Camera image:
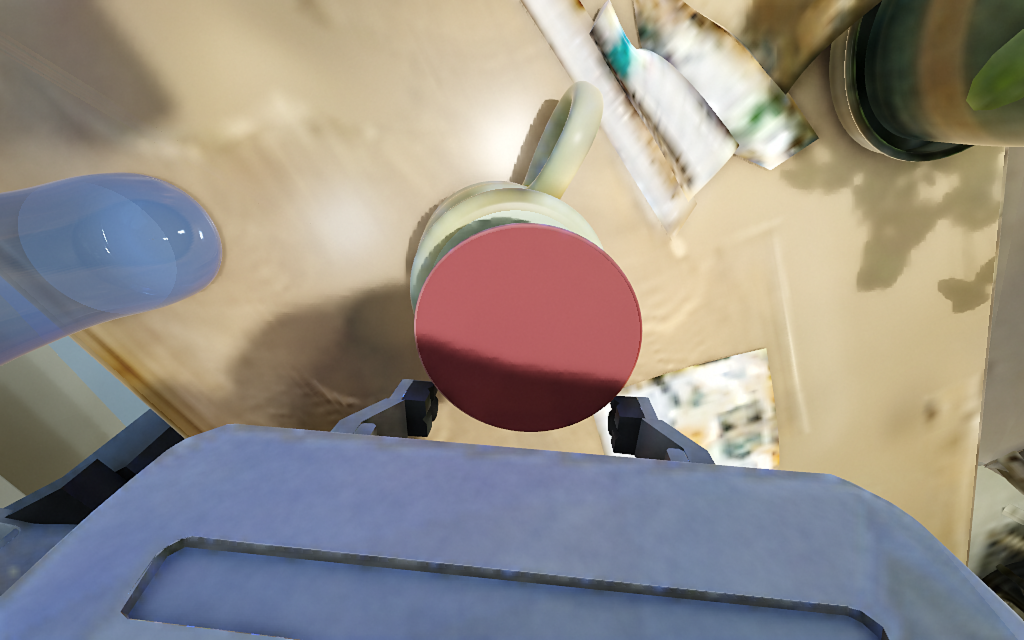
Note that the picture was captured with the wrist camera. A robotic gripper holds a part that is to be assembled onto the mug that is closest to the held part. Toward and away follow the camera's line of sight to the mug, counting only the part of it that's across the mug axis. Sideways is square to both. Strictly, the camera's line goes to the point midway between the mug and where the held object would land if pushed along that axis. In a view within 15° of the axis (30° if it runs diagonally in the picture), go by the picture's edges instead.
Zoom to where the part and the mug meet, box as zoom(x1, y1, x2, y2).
zoom(310, 100, 700, 490)
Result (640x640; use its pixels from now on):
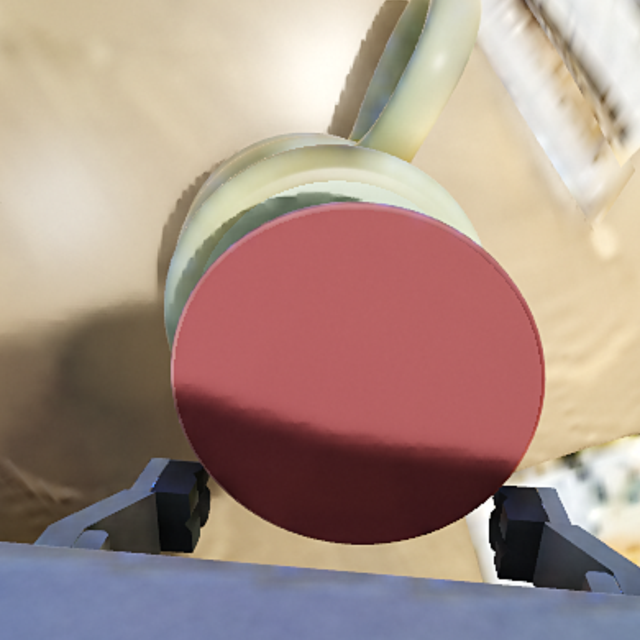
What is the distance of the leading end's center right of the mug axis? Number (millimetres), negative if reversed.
-1.6
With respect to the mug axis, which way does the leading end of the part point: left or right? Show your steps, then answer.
Leading end at (354, 388)
10 mm back along its center line: (351, 406)
If it were straight, that would be at (361, 406)
The difference has a component of 8.6 px left
At about 4.35 px/mm, that's 8.6 / 4.35 = 2.0 mm
Its tail end leans asin(2.0 / 10) = 12° that way, so its leading end points right
Final answer: right
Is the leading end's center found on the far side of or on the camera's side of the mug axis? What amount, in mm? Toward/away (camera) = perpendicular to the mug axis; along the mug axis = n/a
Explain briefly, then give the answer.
Leading end at (354, 388), mug at (335, 324)
Gap along the axis ≈ 35.6 mm
Pushed straight on, it lands at (334, 338)
Its miss has a component of 12.5 px away from the camera
Scale that way ≈ 3.15 px/mm
Offset = 12.5 / 3.15 = 4.0 mm
Final answer: 4.0 mm to the far side
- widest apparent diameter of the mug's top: 319 px
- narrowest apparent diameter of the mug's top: 296 px
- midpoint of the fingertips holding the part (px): (348, 491)
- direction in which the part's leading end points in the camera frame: [0.08, -0.38, 0.92]
